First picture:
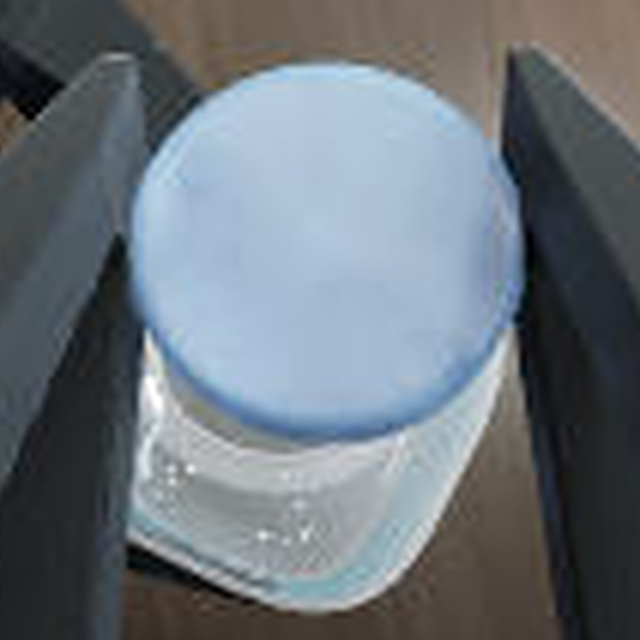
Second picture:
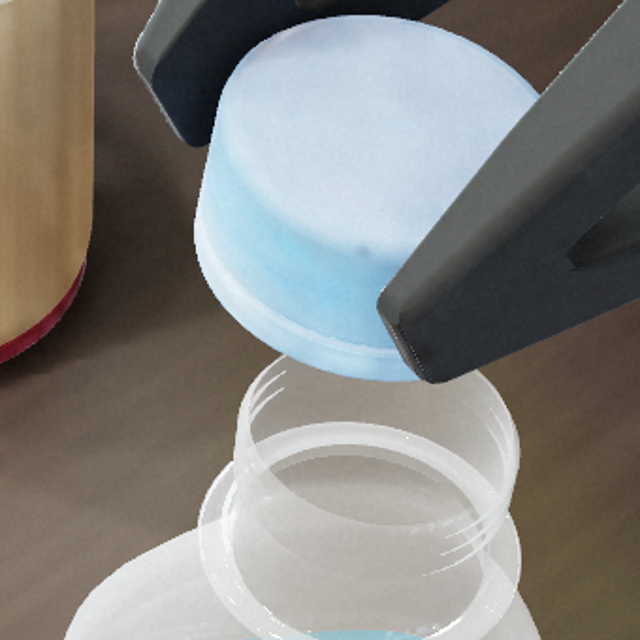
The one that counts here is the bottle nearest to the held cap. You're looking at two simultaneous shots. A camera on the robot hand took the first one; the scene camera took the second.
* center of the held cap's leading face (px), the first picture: (329, 274)
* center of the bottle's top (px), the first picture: (279, 333)
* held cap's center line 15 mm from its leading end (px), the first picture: (326, 243)
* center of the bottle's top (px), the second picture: (382, 428)
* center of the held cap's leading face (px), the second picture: (364, 256)
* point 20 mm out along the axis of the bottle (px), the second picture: (413, 273)
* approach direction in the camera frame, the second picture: [-0.15, 0.65, 0.75]
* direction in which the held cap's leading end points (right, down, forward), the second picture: [-0.20, 0.61, 0.77]
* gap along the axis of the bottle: 20 mm
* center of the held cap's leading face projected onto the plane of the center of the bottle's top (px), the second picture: (335, 414)
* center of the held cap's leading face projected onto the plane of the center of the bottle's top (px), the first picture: (319, 309)

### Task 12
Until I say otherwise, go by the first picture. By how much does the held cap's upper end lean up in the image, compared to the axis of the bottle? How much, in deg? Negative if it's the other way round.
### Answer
-0.9

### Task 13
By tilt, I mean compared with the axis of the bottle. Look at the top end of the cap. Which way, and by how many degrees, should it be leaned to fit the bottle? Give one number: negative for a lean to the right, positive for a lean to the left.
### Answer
-3.9°

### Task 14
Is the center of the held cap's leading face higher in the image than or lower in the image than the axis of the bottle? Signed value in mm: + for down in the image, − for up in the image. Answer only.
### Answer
-3

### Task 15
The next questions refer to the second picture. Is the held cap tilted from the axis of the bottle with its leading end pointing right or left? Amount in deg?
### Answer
left, 3.4°

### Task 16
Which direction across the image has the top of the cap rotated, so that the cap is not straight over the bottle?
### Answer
Right
